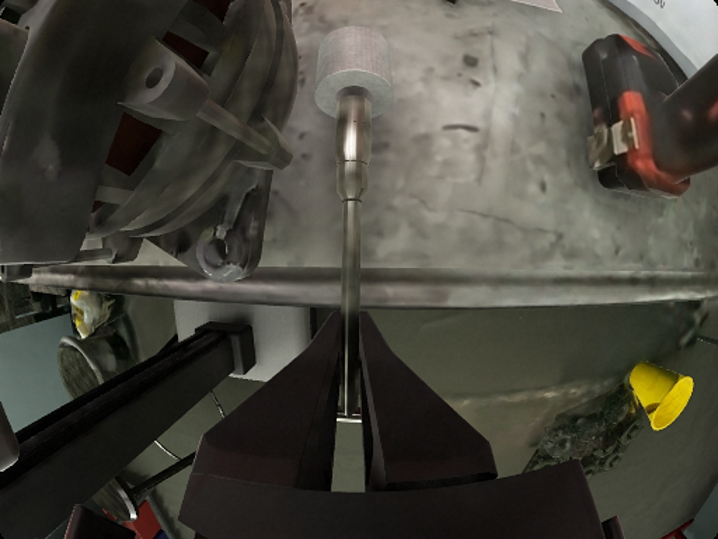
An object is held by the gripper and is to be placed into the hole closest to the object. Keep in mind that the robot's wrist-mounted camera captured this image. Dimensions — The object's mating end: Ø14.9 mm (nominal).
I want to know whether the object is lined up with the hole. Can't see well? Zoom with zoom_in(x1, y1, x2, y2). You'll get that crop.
zoom_in(260, 40, 410, 190)
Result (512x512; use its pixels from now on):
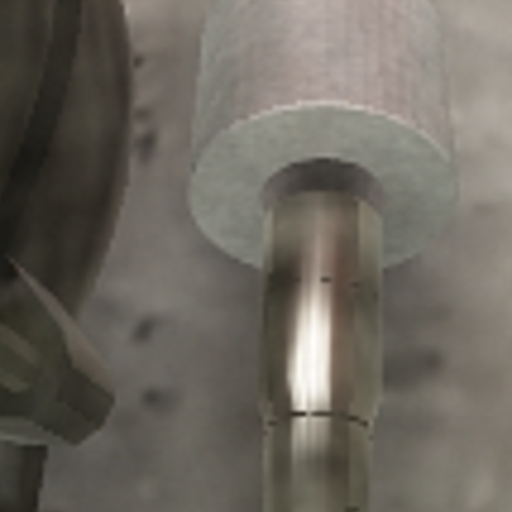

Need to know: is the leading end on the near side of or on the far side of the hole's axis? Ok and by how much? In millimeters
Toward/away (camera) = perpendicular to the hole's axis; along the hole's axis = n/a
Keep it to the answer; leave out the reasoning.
Far side, 2 mm

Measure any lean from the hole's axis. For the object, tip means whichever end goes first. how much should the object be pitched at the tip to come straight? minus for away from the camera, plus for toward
-8°

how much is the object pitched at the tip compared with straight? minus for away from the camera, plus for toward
+8°

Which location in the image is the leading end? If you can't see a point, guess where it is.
(322, 218)

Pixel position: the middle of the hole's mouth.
(322, 199)

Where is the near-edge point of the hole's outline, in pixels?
(322, 157)

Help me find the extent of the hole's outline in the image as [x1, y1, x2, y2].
[259, 157, 385, 238]

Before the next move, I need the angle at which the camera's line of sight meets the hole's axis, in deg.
48°

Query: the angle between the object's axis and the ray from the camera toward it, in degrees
57°

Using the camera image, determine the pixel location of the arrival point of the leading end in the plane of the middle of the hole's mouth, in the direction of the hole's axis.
(322, 209)

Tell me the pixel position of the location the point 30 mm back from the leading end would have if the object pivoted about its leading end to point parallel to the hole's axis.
(323, 413)
